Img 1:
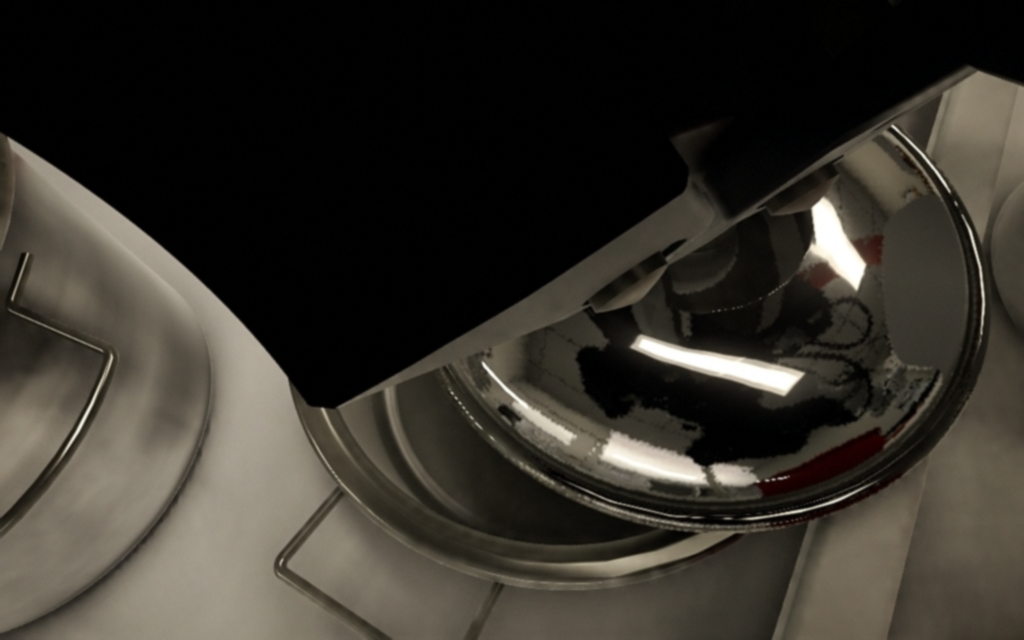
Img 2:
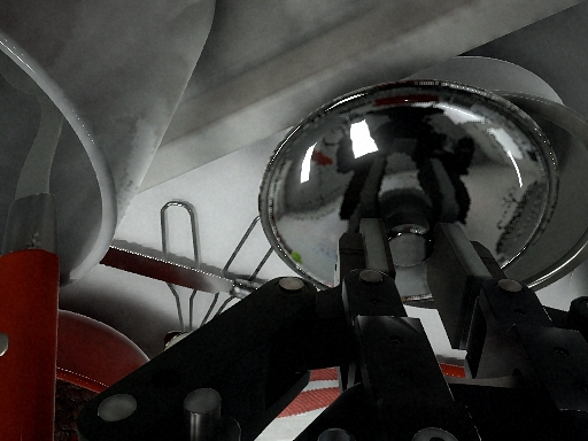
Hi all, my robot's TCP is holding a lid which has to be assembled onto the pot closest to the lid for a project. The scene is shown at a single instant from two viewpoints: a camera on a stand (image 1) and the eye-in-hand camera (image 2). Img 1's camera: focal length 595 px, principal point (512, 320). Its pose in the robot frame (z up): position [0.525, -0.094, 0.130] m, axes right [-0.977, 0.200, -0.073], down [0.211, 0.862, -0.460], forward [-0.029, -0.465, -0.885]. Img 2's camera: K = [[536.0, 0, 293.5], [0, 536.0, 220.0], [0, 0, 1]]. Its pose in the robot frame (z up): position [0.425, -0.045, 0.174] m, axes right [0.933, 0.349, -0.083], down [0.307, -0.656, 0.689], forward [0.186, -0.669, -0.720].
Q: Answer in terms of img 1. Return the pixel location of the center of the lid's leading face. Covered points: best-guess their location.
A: (679, 247)
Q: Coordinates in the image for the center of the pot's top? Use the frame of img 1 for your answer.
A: (557, 283)
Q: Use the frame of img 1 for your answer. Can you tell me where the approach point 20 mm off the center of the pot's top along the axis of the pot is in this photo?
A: (556, 214)
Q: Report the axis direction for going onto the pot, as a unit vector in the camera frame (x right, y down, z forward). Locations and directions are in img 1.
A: [0.07, 0.46, 0.88]
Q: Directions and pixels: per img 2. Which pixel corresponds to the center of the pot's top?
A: (461, 222)
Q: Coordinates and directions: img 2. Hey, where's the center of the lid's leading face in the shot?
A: (402, 208)
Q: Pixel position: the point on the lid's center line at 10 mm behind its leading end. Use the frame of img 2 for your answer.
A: (405, 229)
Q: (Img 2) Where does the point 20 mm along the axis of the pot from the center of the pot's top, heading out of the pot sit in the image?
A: (470, 266)
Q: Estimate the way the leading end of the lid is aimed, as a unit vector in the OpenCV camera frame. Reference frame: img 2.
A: [0.06, -0.69, 0.72]
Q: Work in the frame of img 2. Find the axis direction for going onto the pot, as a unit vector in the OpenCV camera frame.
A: [0.08, -0.69, 0.72]
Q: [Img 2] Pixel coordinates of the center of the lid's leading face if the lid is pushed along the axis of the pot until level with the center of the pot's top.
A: (402, 203)
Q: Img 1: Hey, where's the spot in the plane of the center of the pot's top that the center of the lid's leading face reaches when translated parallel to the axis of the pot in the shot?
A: (677, 255)
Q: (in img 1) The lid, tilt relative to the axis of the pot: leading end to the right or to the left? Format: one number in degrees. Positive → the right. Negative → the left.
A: +1
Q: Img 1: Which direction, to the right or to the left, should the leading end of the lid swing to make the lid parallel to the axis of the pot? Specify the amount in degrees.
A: left, 1°
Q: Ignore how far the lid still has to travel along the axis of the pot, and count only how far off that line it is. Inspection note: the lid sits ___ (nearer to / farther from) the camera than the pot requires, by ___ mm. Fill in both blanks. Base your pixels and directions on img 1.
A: Farther from, 9 mm
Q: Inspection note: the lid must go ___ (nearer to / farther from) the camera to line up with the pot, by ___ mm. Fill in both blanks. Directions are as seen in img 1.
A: Nearer to, 9 mm
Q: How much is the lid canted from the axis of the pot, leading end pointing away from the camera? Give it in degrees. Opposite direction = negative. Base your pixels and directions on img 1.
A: +1
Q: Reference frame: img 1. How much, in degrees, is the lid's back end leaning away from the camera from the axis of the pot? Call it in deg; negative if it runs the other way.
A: -1
